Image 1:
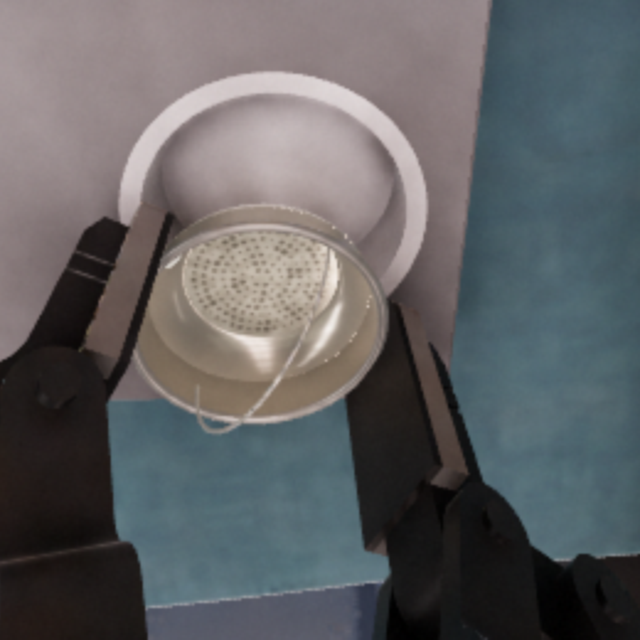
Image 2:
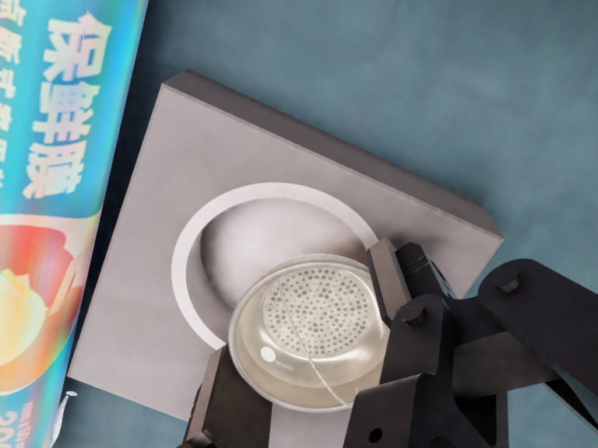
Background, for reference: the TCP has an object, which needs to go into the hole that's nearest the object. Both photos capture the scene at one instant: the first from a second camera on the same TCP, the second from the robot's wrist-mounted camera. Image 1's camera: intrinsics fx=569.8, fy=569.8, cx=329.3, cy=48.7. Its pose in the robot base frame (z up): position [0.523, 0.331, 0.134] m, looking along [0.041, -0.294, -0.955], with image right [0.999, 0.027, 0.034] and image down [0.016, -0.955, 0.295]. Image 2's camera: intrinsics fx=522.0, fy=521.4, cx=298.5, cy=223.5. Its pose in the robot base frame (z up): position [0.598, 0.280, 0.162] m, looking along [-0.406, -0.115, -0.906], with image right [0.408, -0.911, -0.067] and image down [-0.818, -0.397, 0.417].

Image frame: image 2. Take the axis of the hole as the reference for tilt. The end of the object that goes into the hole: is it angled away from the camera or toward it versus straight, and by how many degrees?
Away from the camera, 2°
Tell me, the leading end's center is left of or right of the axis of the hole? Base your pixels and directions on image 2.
Right
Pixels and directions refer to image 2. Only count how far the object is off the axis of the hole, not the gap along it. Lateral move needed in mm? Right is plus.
-12.9 mm
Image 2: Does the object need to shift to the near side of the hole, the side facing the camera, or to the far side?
near
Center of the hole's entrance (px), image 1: (274, 216)
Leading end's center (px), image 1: (261, 277)
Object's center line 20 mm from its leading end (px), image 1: (258, 353)
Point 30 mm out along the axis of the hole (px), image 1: (264, 320)
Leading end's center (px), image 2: (318, 312)
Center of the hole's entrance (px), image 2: (279, 285)
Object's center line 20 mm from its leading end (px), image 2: (321, 353)
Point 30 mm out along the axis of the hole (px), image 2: (267, 347)
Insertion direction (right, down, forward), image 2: [0.07, -0.42, 0.91]
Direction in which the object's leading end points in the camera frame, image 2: [0.00, -0.40, 0.92]
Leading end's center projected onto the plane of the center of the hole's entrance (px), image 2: (318, 310)
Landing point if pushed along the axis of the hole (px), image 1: (262, 272)
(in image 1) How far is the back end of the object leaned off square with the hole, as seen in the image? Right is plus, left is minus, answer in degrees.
3°
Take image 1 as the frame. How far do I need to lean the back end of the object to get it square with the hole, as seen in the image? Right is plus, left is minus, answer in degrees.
-3°
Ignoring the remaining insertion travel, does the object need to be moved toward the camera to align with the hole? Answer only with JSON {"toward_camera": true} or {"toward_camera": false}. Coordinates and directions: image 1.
{"toward_camera": true}
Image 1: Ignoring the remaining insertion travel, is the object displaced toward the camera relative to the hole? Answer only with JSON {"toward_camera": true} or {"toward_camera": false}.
{"toward_camera": false}
